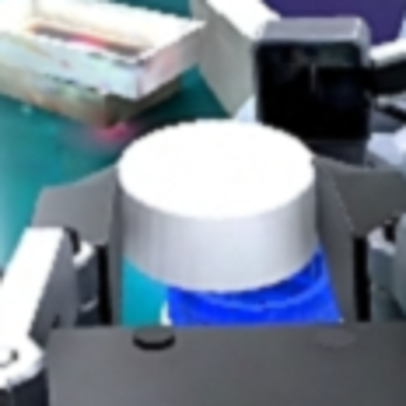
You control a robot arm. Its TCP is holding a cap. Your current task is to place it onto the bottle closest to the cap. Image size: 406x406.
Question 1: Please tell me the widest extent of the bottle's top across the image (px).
165 px

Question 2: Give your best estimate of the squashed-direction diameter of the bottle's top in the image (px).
91 px

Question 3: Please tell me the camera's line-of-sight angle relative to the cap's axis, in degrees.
60 degrees

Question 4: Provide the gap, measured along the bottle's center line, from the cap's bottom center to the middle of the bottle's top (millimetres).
4.2 mm

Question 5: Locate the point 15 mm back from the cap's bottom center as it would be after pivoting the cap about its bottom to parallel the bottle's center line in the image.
(215, 163)

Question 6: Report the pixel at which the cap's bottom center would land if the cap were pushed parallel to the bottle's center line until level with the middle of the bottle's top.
(219, 256)

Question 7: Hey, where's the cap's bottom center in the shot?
(218, 236)

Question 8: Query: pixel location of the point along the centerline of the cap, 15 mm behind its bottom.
(215, 162)

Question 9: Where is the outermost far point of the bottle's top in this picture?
(249, 218)

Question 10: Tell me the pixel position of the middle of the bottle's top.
(251, 261)
